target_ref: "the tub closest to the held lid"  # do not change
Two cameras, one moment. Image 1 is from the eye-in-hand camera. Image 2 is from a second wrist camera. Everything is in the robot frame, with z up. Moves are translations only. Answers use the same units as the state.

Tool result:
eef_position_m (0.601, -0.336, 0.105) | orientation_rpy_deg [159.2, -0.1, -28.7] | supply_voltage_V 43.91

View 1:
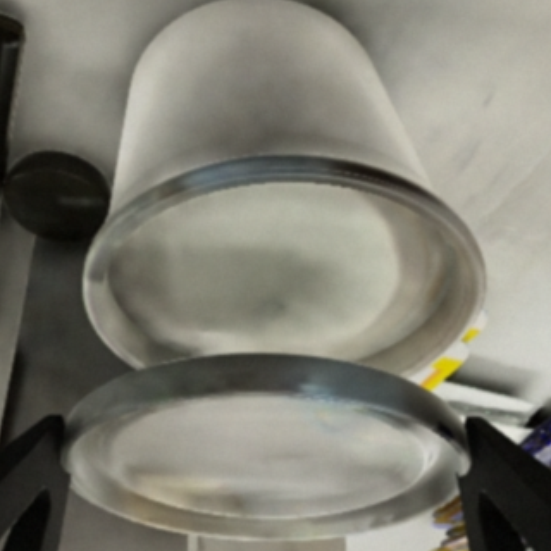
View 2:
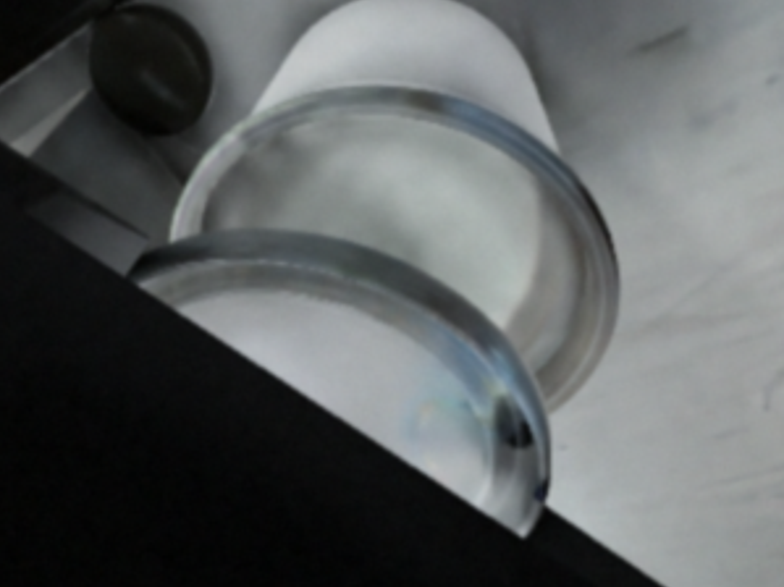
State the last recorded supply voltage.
43.91 V
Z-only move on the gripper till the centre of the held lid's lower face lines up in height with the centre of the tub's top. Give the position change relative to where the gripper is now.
(0.000, 0.000, -0.030)
